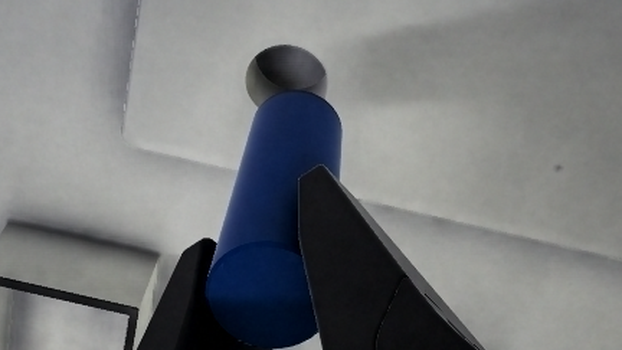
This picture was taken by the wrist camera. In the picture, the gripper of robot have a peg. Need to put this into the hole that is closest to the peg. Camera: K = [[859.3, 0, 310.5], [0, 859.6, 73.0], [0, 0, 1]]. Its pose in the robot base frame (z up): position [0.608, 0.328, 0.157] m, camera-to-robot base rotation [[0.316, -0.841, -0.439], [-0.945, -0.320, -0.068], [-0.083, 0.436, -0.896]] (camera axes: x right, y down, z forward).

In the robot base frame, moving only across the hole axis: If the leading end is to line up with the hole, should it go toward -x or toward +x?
-x
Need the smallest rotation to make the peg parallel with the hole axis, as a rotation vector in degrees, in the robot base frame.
[0, -5, 0]
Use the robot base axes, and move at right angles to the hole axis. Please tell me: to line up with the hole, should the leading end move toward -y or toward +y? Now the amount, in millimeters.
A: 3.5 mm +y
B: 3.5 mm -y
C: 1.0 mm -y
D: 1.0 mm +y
A
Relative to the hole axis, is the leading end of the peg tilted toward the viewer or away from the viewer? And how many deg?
5° away
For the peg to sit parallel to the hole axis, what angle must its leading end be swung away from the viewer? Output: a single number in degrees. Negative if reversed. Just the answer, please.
-5
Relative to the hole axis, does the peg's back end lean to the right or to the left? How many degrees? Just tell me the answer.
1° right
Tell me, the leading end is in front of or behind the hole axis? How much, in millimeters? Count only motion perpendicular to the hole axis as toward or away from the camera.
3.2 mm in front
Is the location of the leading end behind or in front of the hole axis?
in front
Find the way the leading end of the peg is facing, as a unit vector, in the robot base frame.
[-0.08, 0.00, -1.00]
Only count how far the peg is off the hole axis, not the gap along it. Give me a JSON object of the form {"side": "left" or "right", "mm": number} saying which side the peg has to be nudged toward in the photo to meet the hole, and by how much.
{"side": "left", "mm": 3.9}
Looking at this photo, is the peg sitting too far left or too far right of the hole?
It's sitting too far right.
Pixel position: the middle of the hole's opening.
(286, 83)
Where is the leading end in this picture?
(296, 130)
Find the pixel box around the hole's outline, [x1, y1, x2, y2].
[245, 45, 327, 118]
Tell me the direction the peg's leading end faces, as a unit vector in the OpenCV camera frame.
[0.06, -0.37, 0.93]
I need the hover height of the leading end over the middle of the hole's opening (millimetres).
23.6
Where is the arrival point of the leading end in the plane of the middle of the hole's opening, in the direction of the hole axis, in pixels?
(308, 73)
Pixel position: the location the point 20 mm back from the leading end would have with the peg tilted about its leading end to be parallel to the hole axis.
(284, 193)
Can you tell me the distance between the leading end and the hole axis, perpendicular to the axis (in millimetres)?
5.1
